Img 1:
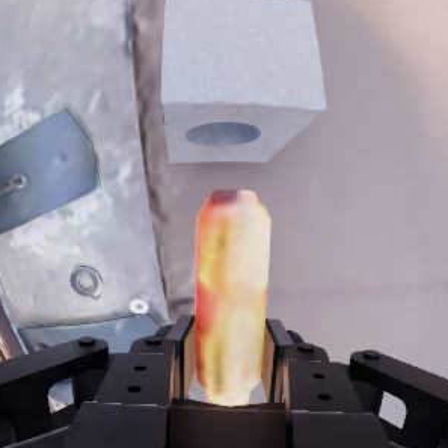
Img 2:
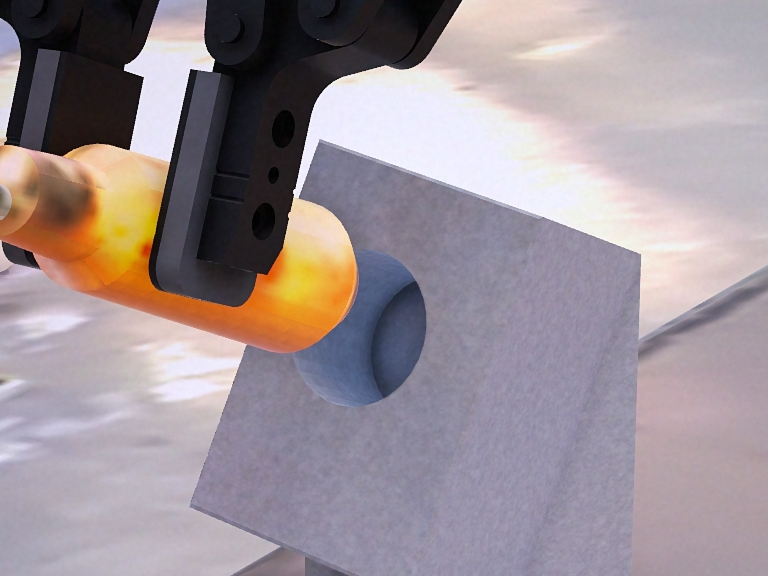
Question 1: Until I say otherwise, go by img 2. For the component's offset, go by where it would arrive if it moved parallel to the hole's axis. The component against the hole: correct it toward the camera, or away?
away

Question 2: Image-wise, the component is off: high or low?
High

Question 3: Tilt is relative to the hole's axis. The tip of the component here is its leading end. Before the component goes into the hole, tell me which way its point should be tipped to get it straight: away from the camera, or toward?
Away
